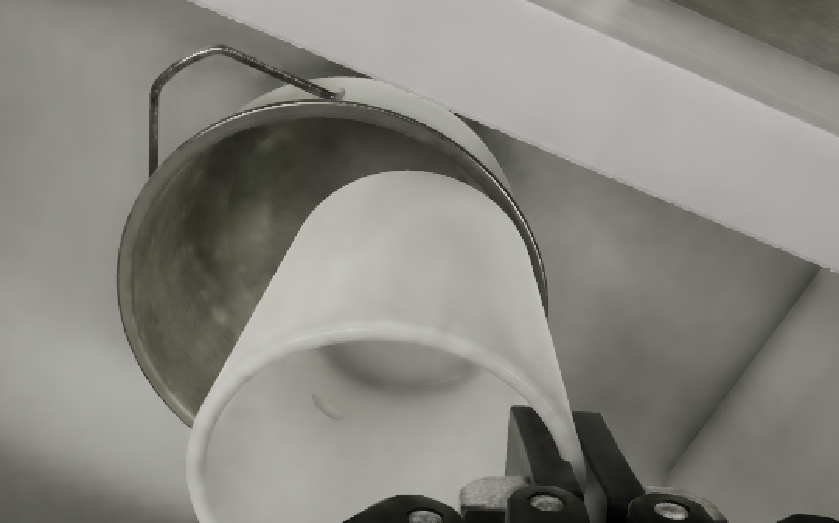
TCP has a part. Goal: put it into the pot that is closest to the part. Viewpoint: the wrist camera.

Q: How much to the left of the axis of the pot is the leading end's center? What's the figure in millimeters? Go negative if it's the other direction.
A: -19.6
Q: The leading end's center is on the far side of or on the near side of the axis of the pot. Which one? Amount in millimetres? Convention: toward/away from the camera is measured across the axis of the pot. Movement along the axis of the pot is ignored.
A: 16.9 mm to the near side
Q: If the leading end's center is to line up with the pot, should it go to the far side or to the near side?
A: far side
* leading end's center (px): x=408, y=285
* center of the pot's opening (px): x=327, y=316
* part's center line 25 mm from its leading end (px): x=402, y=333
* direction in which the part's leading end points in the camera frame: [0.10, -0.48, 0.87]
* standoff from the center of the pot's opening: 4.3 mm
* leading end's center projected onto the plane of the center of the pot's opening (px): x=409, y=278
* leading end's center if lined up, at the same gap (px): x=325, y=324
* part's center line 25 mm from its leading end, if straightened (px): x=402, y=332
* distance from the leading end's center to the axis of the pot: 25.9 mm
